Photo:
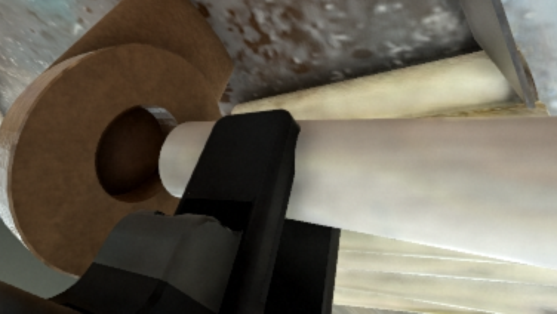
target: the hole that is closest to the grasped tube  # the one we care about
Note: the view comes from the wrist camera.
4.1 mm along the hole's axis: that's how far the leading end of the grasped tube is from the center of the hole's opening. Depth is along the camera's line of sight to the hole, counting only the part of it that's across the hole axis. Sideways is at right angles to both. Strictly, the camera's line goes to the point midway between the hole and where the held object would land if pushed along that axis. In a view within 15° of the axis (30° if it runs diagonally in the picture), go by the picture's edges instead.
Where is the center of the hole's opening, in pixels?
(143, 151)
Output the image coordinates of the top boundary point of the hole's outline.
(156, 105)
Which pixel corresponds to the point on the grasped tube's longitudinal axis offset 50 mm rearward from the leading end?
(341, 171)
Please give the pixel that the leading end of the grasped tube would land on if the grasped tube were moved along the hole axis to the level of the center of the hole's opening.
(180, 157)
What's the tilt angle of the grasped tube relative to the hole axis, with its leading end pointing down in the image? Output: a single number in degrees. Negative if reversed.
+3
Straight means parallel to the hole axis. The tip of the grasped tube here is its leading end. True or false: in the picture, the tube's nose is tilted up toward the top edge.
False
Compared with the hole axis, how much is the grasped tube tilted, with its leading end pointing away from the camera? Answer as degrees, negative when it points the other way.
-4
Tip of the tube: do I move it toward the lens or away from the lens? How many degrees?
Away from the lens, 4°
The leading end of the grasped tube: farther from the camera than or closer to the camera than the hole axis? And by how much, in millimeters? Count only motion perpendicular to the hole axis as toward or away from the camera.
farther, 13.0 mm
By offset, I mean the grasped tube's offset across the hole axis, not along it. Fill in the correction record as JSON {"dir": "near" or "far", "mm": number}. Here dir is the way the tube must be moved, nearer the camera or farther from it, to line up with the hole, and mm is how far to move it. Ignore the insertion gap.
{"dir": "near", "mm": 13.0}
